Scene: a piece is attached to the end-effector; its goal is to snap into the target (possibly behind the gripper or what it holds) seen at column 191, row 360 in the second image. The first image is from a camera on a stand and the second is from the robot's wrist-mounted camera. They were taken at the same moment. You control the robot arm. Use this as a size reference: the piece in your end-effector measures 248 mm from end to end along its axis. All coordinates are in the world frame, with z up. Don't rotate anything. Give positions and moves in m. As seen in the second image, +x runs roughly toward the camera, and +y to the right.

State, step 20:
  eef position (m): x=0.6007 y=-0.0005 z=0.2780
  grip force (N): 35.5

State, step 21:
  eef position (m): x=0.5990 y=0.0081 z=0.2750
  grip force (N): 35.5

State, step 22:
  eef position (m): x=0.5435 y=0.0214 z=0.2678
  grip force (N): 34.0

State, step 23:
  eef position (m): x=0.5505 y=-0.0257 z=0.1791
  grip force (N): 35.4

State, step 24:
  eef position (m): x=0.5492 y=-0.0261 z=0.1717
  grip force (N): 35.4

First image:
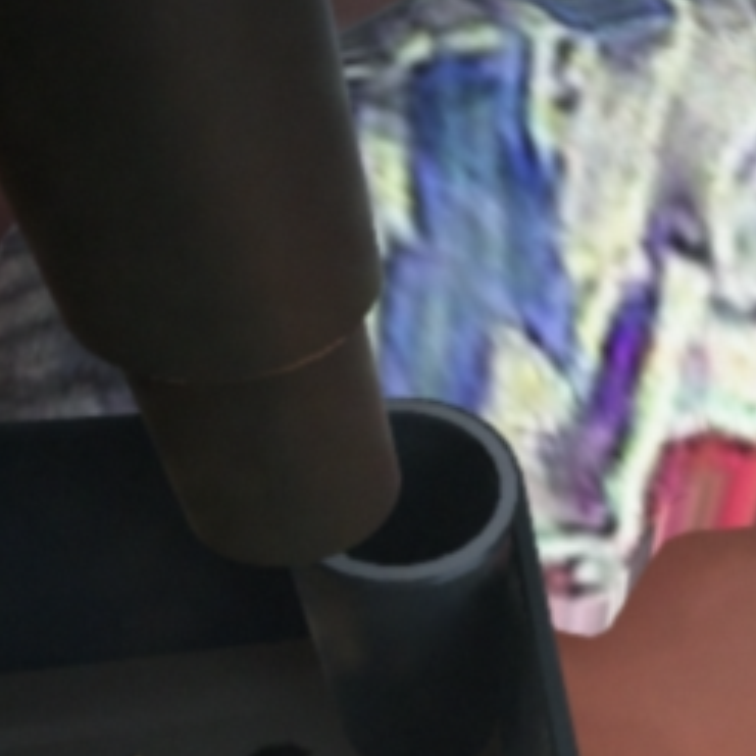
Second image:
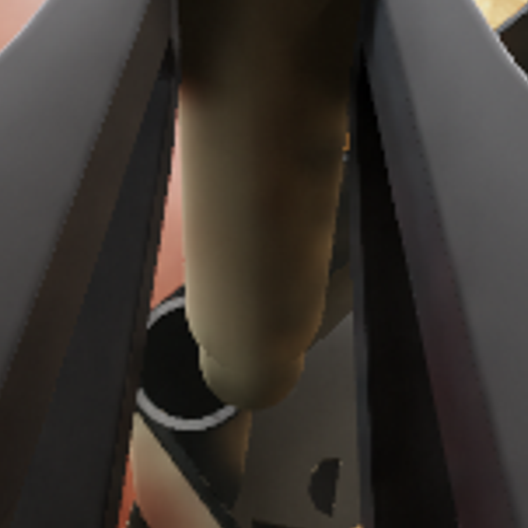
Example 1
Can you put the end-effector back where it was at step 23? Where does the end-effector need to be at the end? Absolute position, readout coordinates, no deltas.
x=0.5505 y=-0.0257 z=0.1791
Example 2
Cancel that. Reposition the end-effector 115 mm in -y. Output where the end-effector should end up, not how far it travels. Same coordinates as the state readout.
x=0.5492 y=-0.1411 z=0.1717
